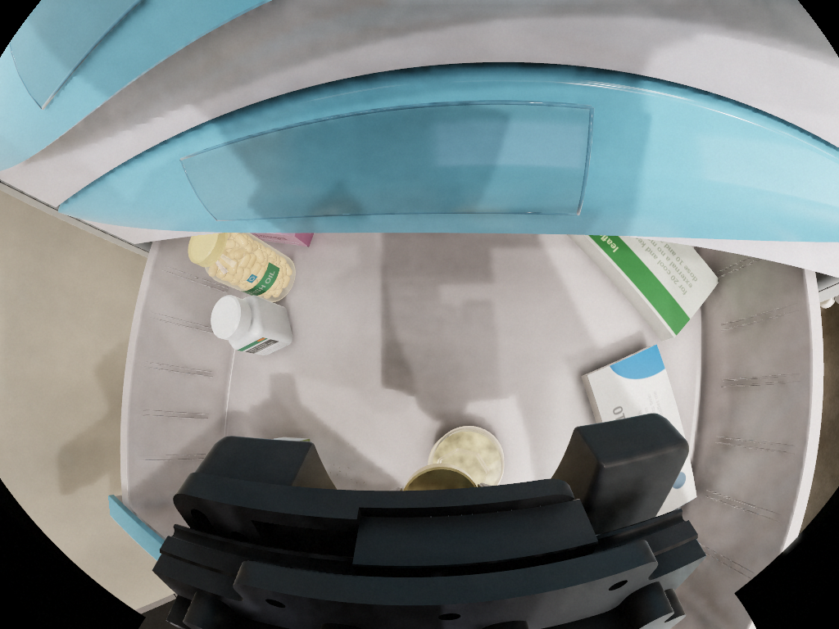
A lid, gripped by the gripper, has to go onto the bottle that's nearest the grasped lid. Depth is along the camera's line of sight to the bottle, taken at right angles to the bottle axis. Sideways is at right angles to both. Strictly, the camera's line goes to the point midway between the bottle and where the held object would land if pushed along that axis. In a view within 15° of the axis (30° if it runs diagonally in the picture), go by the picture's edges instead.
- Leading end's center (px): [440, 498]
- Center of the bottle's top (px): [460, 476]
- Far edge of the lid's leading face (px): [423, 529]
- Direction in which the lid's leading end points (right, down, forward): [0.03, 0.24, 0.97]
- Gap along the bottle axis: 24.9 mm
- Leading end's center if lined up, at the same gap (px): [454, 489]
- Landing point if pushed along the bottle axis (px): [448, 485]
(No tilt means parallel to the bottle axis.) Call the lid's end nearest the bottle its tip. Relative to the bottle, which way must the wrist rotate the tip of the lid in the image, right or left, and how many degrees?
Right, 10 degrees
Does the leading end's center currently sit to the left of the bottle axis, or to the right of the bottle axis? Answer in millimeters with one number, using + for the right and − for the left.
-3.8
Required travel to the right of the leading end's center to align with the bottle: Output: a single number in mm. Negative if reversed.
3.8
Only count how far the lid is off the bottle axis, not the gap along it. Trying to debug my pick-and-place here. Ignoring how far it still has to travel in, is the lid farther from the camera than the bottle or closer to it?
Farther
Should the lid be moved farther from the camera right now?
No
